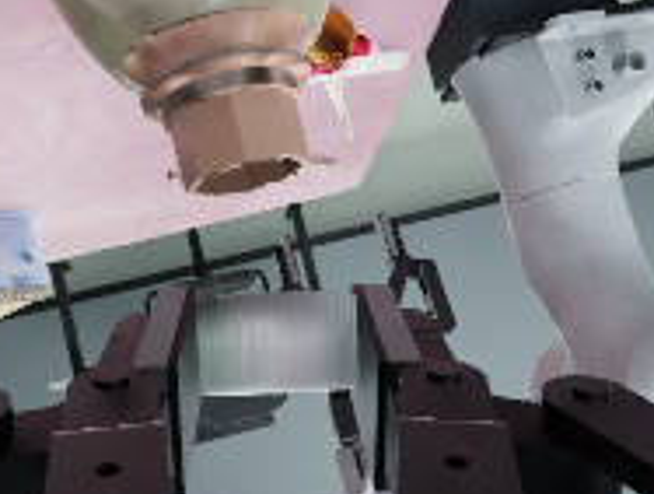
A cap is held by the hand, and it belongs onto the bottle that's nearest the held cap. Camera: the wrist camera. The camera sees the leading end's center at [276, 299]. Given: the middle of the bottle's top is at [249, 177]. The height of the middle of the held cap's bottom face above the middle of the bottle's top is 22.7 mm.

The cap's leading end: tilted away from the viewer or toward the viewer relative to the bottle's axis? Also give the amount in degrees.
0°
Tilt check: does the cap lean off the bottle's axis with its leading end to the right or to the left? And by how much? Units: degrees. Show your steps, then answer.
Leading end at [276, 299]
10 mm back along its center line: [279, 355]
If it were straight, that would be at [290, 354]
The difference has a component of 11.2 px to the left
At about 5.62 px/mm, that's 11.2 / 5.62 = 2.0 mm
Its rear end leans asin(2.0 / 10) = 12° that way, so its leading end points to the right
Answer: 12° right
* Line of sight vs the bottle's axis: 76°
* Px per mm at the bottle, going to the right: 5.5
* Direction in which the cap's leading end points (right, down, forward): [-0.04, -0.99, 0.10]
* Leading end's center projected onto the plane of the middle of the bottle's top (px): [246, 178]
